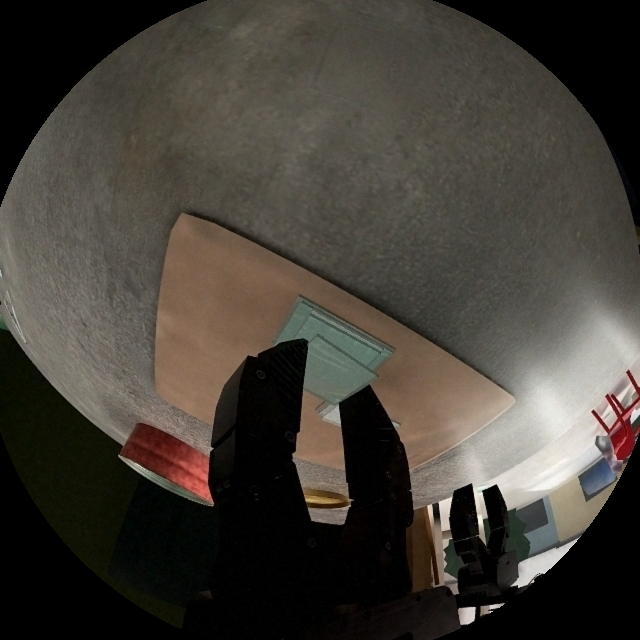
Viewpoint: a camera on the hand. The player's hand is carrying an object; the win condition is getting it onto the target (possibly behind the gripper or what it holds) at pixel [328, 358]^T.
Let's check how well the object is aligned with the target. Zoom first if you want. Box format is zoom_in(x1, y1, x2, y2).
zoom_in(210, 280, 380, 450)
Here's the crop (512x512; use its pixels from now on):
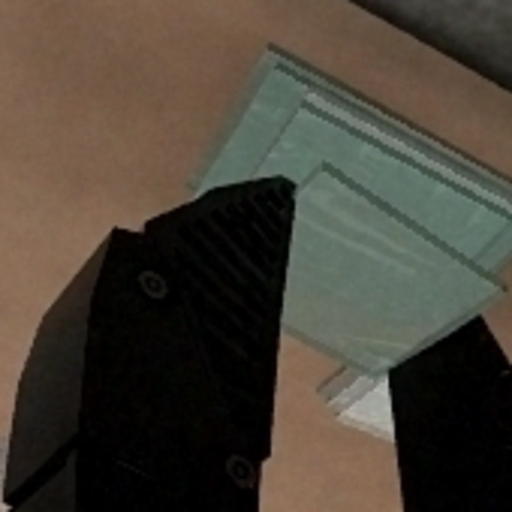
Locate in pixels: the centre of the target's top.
(358, 235)
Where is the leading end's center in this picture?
(353, 282)
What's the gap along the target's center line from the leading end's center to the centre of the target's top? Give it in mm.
8.2 mm
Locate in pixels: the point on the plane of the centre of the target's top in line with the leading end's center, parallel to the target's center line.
(356, 255)
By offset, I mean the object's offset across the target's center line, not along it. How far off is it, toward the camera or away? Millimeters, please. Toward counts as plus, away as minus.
-6.4 mm
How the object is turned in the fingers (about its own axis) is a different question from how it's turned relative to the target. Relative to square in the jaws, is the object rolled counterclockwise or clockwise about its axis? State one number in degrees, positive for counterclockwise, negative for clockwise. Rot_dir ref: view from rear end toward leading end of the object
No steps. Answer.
2
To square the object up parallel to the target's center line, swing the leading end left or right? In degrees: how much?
0°
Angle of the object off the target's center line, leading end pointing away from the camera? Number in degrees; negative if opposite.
0
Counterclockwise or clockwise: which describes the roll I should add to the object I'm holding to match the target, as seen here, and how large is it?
Counterclockwise, 7°.
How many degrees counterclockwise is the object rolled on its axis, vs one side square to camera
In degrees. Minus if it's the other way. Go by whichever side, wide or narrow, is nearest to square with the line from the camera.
-35
